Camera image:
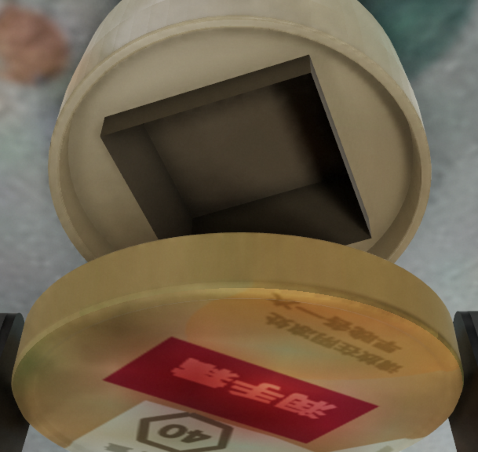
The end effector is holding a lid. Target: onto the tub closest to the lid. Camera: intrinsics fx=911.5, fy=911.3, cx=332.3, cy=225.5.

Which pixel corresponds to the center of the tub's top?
(243, 191)
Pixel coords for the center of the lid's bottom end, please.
(243, 352)
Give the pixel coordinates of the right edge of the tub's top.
(432, 194)
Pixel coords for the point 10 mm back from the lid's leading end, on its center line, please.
(242, 405)
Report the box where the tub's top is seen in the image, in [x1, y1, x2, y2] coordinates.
[50, 18, 430, 324]
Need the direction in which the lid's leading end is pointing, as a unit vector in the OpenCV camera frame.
[-0.05, -0.81, 0.58]
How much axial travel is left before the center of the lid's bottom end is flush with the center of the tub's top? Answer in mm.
21 mm
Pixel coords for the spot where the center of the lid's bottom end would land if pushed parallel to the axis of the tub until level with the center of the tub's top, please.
(244, 273)
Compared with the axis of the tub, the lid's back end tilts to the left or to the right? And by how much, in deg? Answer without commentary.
Right, 0.2 deg
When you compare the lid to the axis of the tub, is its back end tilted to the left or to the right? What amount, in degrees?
Right, 0.2 deg
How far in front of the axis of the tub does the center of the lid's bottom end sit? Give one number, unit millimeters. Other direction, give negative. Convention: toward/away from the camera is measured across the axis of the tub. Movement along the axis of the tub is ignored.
-20
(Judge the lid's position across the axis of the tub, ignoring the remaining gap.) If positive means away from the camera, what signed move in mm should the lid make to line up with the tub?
-20 mm
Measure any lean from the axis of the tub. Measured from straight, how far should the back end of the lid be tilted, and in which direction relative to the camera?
15.3°, toward the camera
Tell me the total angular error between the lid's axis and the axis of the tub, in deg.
15.3 deg
